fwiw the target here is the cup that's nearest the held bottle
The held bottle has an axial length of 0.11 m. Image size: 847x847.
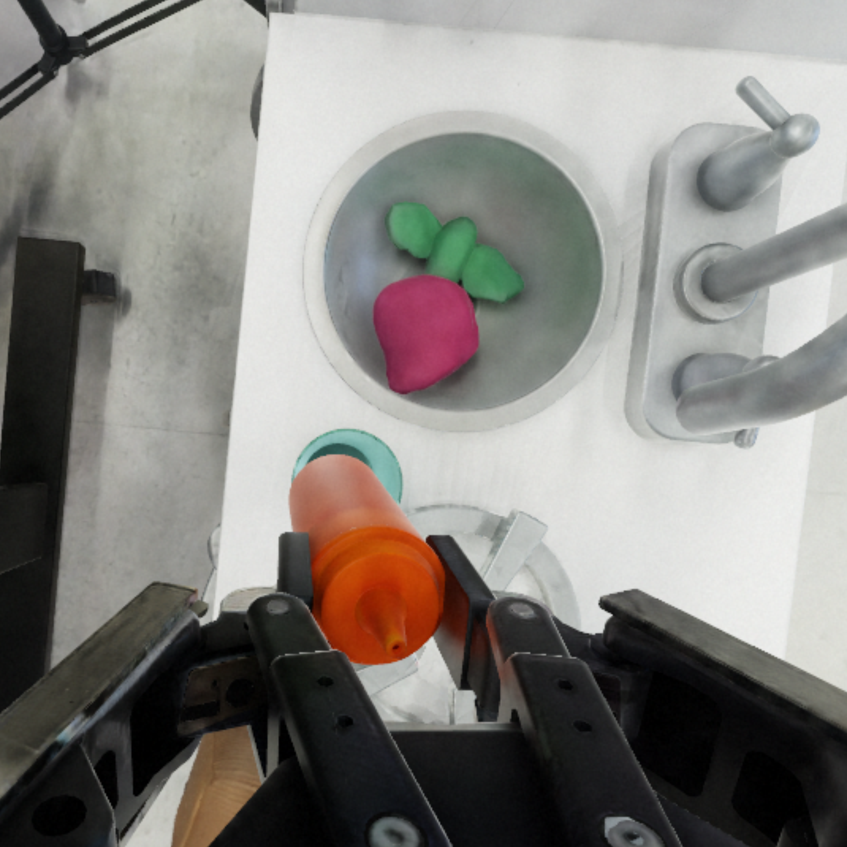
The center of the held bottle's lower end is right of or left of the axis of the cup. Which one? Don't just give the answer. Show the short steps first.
Leading end at [334, 499], cup at [347, 484]
Gap along the axis ≈ 39.1 mm
Pushed straight in, it lands at [329, 492]
Its miss has a component of 17.2 px left
Scale that way ≈ 2.38 px/mm
Offset = 17.2 / 2.38 = 7.2 mm
Final answer: Left
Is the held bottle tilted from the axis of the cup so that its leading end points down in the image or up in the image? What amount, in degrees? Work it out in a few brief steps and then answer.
Leading end at [334, 499]
50 mm back along its center line: [354, 547]
If it were straight, that would be at [344, 511]
The difference has a component of 36.3 px down in the image
At about 3.51 px/mm, that's 36.3 / 3.51 = 10.3 mm
Its back end leans asin(10.3 / 50) = 12° that way, so its leading end points up in the image
Final answer: Up, 12 deg
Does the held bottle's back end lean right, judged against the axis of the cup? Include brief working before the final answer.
Leading end at [334, 499]
50 mm back along its center line: [354, 547]
If it were straight, that would be at [344, 511]
The difference has a component of 10.9 px right
At about 3.52 px/mm, that's 10.9 / 3.52 = 3.1 mm
Its back end leans asin(3.1 / 50) = 4° that way, so its leading end points left
Final answer: Yes
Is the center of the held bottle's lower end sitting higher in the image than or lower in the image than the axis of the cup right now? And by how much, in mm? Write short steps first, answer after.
Leading end at [334, 499], cup at [347, 484]
Gap along the axis ≈ 39.1 mm
Pushed straight in, it lands at [329, 492]
Its miss has a component of 8.2 px down in the image
Scale that way ≈ 2.37 px/mm
Offset = 8.2 / 2.37 = 3.5 mm
Final answer: Lower, 3.5 mm
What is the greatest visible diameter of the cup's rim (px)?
107 px
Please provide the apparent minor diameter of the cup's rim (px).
105 px
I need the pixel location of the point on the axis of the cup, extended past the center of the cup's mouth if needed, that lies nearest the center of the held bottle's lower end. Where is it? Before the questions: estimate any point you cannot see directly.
[354, 489]
